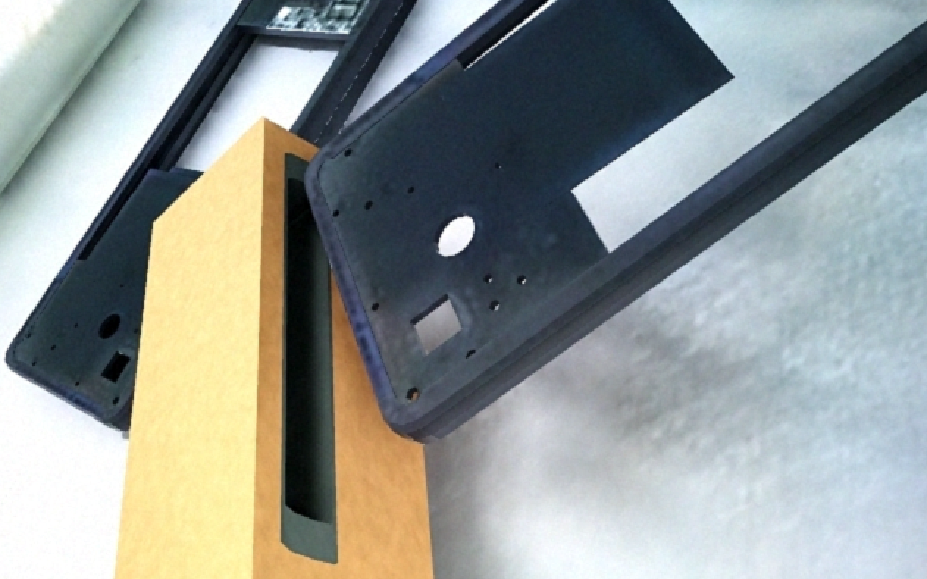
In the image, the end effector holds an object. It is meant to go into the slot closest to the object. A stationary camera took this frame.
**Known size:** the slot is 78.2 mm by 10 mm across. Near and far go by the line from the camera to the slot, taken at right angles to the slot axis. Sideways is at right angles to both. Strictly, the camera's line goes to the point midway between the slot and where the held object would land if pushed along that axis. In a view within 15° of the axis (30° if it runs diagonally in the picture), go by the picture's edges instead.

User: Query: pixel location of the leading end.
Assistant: (346, 298)
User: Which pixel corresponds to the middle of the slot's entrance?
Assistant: (308, 331)
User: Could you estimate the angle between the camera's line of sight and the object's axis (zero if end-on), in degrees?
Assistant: 71
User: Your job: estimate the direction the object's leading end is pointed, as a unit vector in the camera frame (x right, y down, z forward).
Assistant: [-0.78, 0.58, 0.24]
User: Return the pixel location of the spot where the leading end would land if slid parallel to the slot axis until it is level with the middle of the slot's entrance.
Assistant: (314, 324)
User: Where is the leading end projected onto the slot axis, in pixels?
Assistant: (340, 306)
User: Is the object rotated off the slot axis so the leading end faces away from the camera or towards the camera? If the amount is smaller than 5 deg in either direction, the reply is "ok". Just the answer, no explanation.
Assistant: towards
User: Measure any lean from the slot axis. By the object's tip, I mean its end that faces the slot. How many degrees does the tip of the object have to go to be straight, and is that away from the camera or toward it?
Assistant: 17°, away from the camera
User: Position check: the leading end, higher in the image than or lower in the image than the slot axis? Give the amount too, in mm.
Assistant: 0 mm
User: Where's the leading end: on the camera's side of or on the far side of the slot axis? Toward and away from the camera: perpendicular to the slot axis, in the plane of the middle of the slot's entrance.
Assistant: far side
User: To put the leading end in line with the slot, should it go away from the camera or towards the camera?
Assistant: towards
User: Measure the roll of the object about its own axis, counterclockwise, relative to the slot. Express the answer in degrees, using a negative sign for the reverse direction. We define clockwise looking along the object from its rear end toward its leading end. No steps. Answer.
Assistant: 4
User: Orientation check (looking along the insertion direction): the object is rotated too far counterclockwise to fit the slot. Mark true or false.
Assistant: True
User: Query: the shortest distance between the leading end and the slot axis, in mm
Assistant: 3
